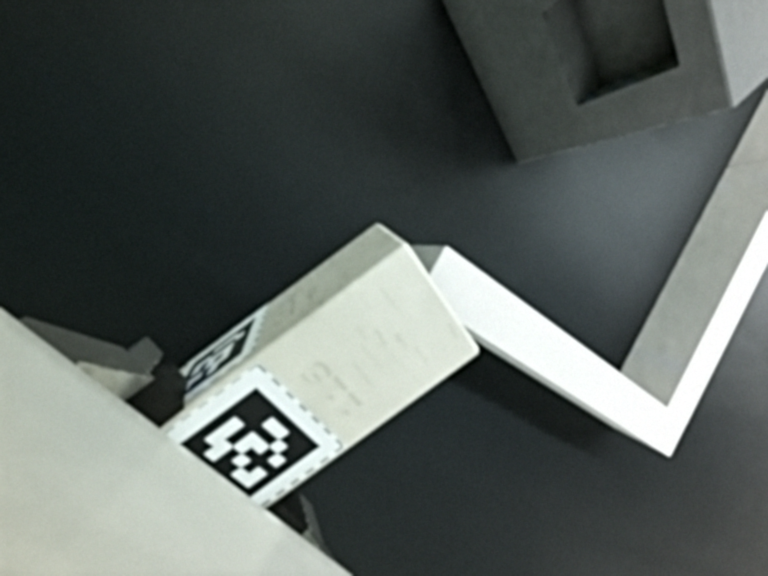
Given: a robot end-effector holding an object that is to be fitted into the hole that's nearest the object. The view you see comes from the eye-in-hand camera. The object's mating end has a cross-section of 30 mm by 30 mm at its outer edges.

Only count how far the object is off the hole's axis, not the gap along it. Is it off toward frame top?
No
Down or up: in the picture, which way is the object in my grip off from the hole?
down
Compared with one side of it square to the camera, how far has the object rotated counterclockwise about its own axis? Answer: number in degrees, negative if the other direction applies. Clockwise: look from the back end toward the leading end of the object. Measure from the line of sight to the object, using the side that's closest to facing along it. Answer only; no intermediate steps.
-24
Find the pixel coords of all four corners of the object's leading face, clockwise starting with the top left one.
(377, 222), (406, 242), (481, 352), (435, 304)
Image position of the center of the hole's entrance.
(604, 37)
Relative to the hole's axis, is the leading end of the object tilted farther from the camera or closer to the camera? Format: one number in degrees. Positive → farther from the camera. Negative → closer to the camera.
-13
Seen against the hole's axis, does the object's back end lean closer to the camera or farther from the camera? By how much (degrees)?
13° farther
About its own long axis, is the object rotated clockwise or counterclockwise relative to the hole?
clockwise
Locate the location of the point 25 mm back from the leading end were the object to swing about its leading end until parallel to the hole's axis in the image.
(342, 348)
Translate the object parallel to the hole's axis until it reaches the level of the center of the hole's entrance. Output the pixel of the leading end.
(649, 93)
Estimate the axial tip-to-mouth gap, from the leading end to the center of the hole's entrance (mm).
88.4
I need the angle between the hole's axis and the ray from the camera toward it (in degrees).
36
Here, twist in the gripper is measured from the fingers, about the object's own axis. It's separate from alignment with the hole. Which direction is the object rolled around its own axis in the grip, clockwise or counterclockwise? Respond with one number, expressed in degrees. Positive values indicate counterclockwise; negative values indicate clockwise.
0
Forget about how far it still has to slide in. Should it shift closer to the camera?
No
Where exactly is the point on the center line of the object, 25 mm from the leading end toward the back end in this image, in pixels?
(341, 342)
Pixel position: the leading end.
(424, 280)
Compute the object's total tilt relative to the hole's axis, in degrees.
13
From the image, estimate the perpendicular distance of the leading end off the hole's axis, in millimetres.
20.9
